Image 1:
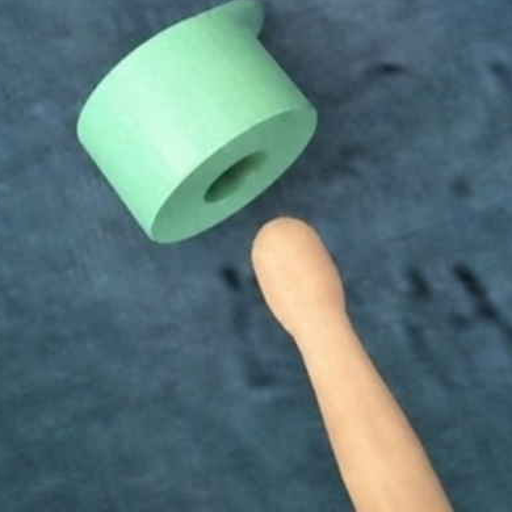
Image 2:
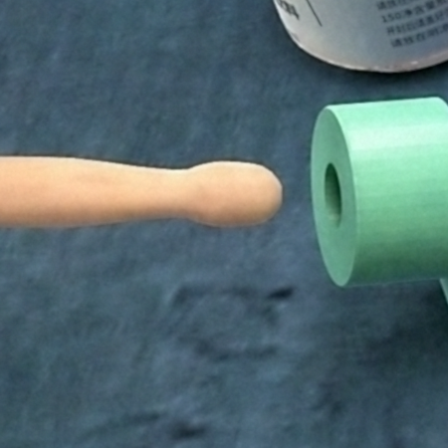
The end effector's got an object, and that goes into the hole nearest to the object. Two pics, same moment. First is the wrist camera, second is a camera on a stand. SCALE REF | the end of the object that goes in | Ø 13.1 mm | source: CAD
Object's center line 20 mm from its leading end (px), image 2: (183, 193)
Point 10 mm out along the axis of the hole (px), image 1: (269, 220)
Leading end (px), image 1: (272, 221)
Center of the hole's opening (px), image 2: (332, 197)
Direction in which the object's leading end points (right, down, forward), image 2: [0.99, 0.01, -0.12]
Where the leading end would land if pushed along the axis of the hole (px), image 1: (234, 172)
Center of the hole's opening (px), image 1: (236, 177)
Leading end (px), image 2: (281, 195)
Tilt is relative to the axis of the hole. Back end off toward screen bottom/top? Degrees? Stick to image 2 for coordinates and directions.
Toward screen top, 6°
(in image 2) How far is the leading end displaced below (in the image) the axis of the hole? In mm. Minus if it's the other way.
-1.3
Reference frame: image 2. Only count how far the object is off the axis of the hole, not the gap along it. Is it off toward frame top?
Yes
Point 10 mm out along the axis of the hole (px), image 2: (285, 201)
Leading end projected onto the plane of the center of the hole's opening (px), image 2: (335, 190)
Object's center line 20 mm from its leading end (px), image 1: (321, 329)
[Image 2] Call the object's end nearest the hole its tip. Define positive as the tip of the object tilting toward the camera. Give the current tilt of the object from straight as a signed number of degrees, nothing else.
15
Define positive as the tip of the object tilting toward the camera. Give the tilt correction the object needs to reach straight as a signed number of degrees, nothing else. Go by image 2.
-15
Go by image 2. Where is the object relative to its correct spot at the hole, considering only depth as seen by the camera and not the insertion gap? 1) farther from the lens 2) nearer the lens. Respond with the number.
2
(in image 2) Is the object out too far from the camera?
No
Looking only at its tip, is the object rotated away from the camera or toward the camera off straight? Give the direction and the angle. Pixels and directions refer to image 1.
Toward the camera, 9°
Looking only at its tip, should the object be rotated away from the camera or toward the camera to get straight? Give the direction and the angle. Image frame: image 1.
Away from the camera, 9°
